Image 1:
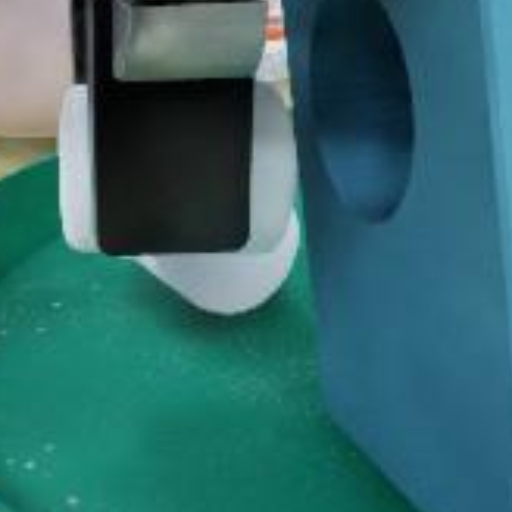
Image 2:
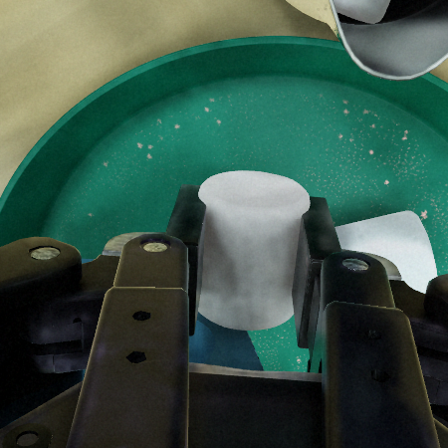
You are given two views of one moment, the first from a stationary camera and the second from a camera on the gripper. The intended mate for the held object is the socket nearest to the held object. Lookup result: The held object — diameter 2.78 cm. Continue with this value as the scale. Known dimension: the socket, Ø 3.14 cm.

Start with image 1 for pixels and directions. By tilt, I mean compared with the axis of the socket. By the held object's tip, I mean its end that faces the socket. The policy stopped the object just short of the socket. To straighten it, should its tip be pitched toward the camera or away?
Its tip should be pitched toward the camera.

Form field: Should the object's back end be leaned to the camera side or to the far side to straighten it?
The back end should be leaned 2.8° to the far side.

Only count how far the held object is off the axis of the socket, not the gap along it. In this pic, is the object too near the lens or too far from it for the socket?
Too far

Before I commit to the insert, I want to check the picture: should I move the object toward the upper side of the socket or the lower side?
Move it toward the upper side in the picture.

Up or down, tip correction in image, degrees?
Up 6.4°
